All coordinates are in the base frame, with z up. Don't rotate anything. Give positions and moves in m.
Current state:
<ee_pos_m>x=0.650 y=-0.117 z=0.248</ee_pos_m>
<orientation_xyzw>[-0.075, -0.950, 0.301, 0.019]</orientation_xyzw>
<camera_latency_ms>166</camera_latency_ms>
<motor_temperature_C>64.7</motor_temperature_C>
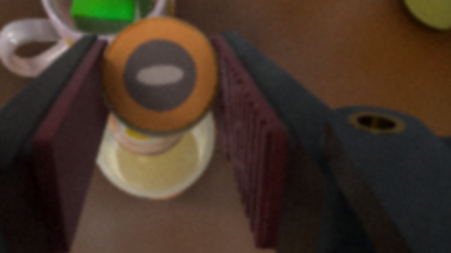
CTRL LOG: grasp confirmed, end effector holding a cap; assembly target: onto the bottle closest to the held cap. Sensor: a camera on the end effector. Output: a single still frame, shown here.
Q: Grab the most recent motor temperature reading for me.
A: 64.7 C
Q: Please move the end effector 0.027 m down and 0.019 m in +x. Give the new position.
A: x=0.669 y=-0.117 z=0.221
